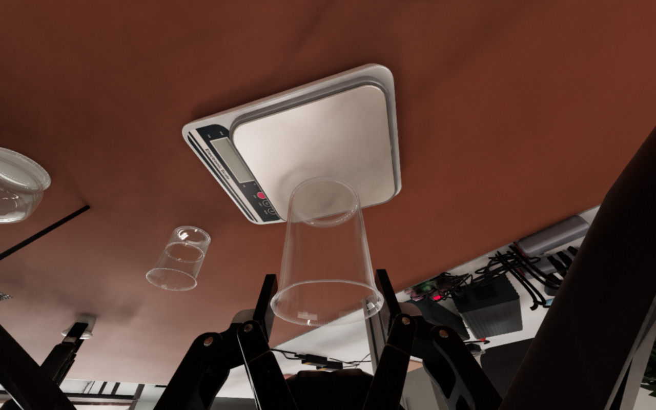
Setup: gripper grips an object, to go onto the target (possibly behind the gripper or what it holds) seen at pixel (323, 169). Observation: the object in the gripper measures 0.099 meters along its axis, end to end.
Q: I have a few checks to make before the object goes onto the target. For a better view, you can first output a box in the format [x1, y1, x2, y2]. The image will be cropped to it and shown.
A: [70, 0, 400, 330]
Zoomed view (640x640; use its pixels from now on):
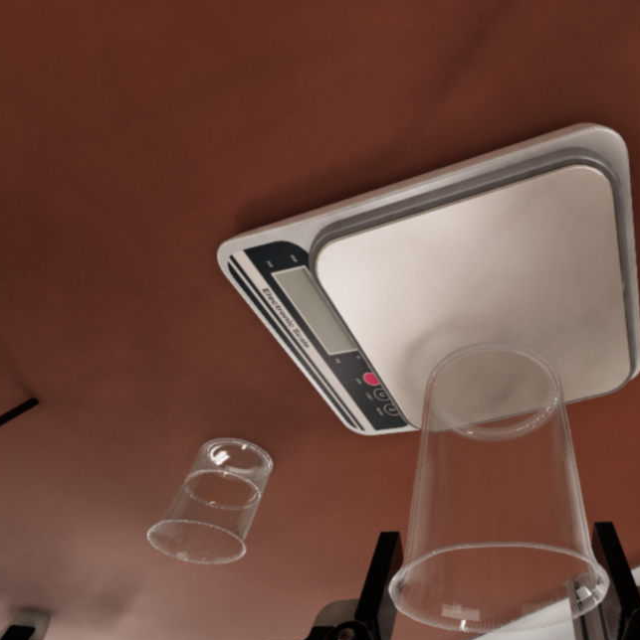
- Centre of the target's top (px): (491, 329)
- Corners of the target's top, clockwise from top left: (297, 250), (611, 151), (634, 387), (417, 437)
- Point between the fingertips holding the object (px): (497, 535)
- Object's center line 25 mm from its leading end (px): (495, 430)
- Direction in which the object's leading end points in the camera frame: [-0.03, -0.71, 0.71]
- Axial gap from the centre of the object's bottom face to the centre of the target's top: 30.1 mm
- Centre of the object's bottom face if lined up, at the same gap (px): (493, 366)
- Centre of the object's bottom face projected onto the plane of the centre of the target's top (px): (491, 354)
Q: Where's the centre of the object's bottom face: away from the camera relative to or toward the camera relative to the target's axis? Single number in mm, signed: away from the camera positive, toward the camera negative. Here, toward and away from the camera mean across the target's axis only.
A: 16.4
